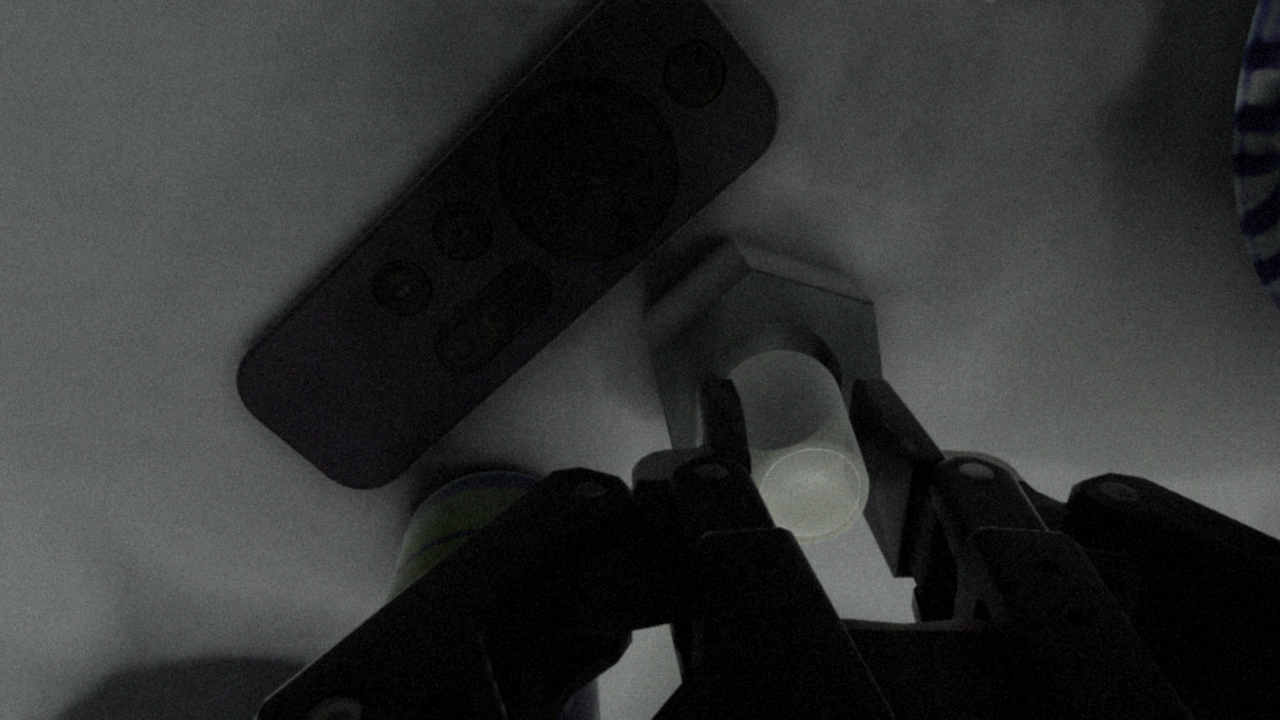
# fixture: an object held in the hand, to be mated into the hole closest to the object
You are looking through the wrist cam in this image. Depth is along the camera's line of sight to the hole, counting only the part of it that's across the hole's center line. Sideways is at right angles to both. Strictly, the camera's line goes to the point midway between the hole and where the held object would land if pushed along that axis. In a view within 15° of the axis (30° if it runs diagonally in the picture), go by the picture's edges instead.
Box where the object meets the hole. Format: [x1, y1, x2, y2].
[630, 250, 930, 550]
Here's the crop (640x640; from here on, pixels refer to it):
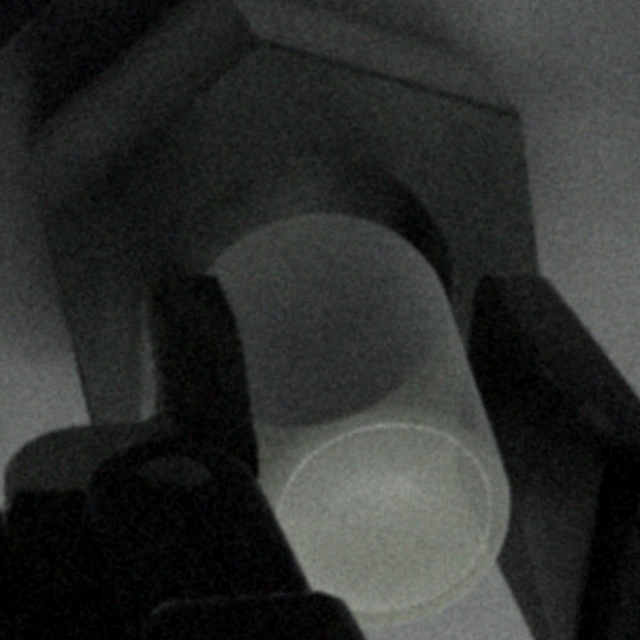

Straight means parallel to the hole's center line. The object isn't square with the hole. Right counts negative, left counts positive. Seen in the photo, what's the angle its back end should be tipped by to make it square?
-3°

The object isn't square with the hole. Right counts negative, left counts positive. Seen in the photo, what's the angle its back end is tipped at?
3°

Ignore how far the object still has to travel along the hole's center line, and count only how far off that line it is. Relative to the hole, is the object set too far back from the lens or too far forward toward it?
Too far back from the lens, 2.0 mm.

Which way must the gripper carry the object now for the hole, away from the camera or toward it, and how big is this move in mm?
Toward the camera, 2.0 mm.

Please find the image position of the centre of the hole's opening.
[304, 296]

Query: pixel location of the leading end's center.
[315, 334]

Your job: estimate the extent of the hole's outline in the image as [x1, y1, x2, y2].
[156, 156, 451, 427]

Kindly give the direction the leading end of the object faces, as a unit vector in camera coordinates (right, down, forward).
[0.00, -0.39, 0.92]

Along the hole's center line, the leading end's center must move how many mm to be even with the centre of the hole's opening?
4.7 mm

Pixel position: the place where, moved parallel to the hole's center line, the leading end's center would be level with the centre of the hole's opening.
[306, 314]

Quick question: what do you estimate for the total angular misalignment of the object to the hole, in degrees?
4
